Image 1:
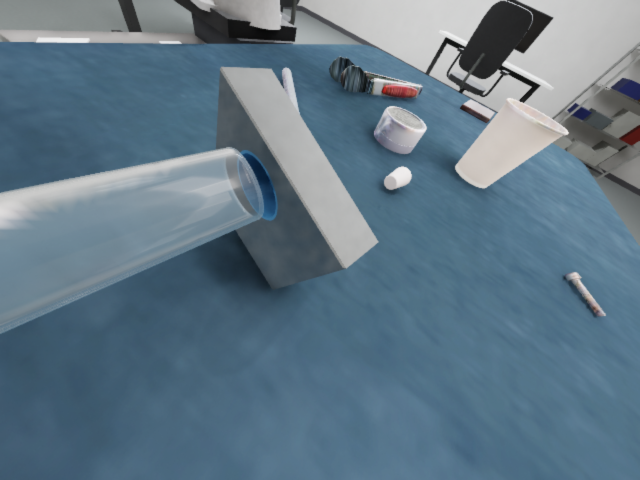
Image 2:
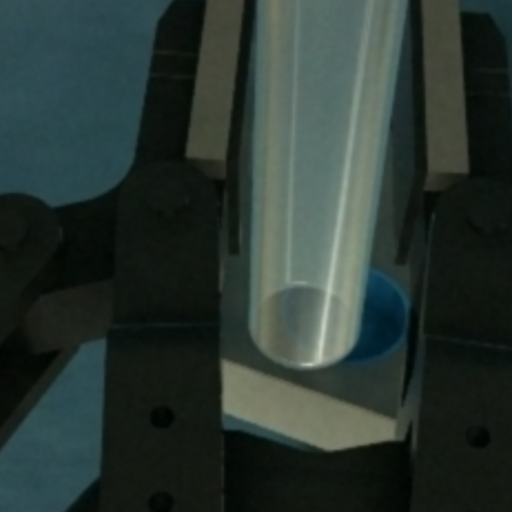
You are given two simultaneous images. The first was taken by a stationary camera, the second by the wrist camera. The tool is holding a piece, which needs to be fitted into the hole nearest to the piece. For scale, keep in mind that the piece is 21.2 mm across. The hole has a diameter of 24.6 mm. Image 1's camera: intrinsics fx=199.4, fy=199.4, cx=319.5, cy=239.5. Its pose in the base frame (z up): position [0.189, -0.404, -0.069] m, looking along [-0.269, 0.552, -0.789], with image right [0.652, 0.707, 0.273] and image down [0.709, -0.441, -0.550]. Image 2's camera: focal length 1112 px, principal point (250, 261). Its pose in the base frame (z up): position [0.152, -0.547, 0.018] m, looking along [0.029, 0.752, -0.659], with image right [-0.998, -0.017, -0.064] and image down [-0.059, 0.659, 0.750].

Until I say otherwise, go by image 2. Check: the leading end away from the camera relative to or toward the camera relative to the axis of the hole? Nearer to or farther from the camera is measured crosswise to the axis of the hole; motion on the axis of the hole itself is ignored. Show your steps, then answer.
Image 2: leading end at (304, 325), hole at (345, 311)
Image 1: leading end at (243, 185), hole at (256, 188)
Let g be the gap along the axis, d the offset away from image 2's camera, and s the offset to the right in image 2
s ≈ -7.8 mm
In image 2 it looks -3.7 mm out along the axis: 0.63 g + 0.78 d + 0.02 s = -3.7
In image 1 it looks 3.1 mm out along the axis: 0.91 g + 0.32 d + 0.25 s = 3.1
Solving: g = 10.0 mm, d = -12.6 mm
Answer: toward
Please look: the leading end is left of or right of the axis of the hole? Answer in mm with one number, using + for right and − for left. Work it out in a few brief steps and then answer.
Leading end at (304, 325), hole at (345, 311)
Gap along the axis ≈ 9.9 mm
Pushed straight in, it lands at (301, 356)
Its miss has a component of 39.1 px left
Scale that way ≈ 5.01 px/mm
Offset = 39.1 / 5.01 = 7.8 mm
Answer: -7.8
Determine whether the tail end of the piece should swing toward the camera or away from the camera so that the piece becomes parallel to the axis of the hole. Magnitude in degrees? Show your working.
Leading end at (304, 325)
50 mm back along its center line: (321, 127)
If it were straight, that would be at (321, 128)
The difference has a component of 1.2 px away from the camera
At about 4.3 px/mm, that's 1.2 / 4.3 = 0.3 mm
Its tail end leans asin(0.3 / 50) = 0° that way
Answer: 0 degrees
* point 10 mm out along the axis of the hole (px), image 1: (231, 196)
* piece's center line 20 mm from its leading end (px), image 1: (166, 210)
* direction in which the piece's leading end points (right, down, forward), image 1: [0.71, -0.45, 0.55]
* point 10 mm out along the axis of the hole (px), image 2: (350, 280)
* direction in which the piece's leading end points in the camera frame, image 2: [-0.02, 0.66, 0.75]
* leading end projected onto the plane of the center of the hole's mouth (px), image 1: (272, 176)
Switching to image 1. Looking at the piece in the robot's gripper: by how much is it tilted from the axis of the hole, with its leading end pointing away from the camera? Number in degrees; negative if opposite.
0
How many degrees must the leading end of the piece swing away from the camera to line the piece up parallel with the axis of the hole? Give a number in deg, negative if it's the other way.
0
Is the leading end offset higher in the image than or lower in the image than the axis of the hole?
higher
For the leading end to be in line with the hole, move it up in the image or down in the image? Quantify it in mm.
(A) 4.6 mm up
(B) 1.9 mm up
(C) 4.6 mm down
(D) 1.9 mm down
D
